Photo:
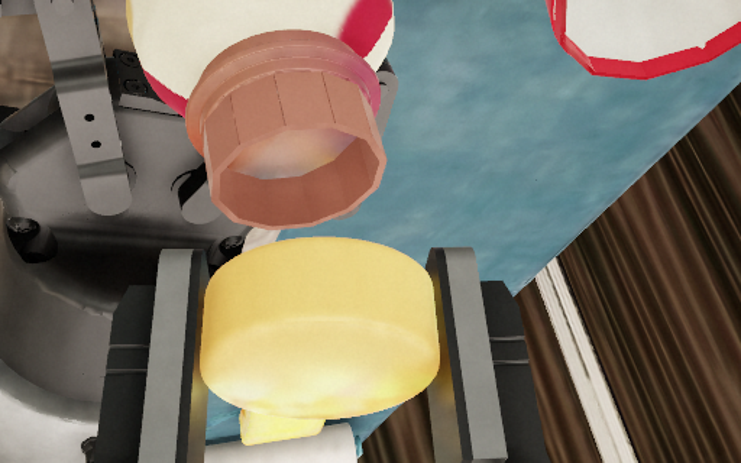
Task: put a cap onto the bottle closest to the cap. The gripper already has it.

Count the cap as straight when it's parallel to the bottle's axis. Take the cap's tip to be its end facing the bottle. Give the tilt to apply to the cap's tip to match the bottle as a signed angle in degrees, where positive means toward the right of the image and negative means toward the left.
-9.1°
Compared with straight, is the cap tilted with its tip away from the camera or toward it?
It's tilted with its tip away from the camera.
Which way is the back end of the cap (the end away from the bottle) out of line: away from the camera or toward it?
Toward it
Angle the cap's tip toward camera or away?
toward
